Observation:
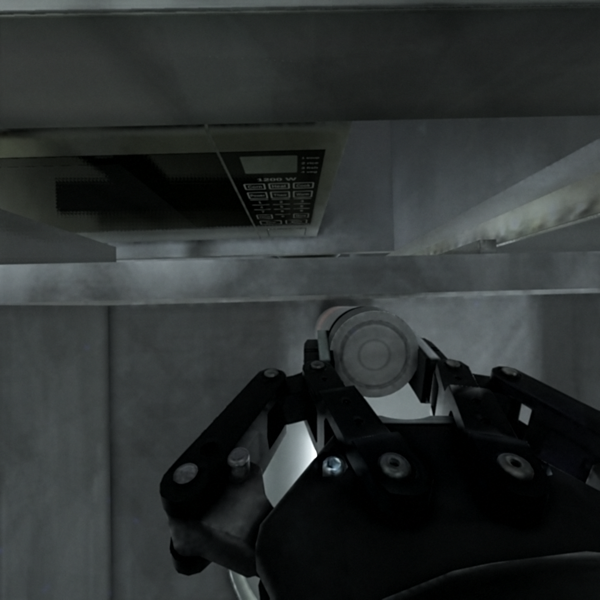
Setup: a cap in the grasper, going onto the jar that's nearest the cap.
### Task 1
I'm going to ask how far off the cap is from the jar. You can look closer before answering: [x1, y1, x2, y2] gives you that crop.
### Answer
[300, 260, 440, 400]
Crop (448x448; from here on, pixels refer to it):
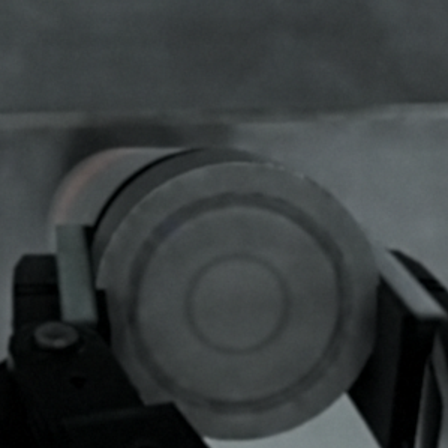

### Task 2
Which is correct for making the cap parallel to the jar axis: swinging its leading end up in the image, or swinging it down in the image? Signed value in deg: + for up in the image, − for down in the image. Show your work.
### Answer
Leading end at [219, 279]
10 mm back along its center line: [233, 298]
If it were straight, that would be at [236, 288]
The difference has a component of 10.3 px down in the image
At about 6.97 px/mm, that's 10.3 / 6.97 = 1.5 mm
Its back end leans asin(1.5 / 10) = 9° that way, so its leading end points up in the image
Final answer: -9

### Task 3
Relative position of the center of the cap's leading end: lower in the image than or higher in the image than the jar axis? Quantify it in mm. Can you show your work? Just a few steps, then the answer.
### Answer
Leading end at [219, 279], jar at [207, 272]
Gap along the axis ≈ 8.5 mm
Pushed straight on, it lands at [206, 271]
Its miss has a component of 0.9 px up in the image
Scale that way ≈ 6.15 px/mm
Offset = 0.9 / 6.15 = 0.1 mm
Final answer: higher, 0.1 mm

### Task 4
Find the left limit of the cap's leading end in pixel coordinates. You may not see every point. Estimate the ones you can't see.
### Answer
[87, 277]

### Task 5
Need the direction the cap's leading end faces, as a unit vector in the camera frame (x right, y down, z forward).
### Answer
[0.02, -0.13, 0.99]
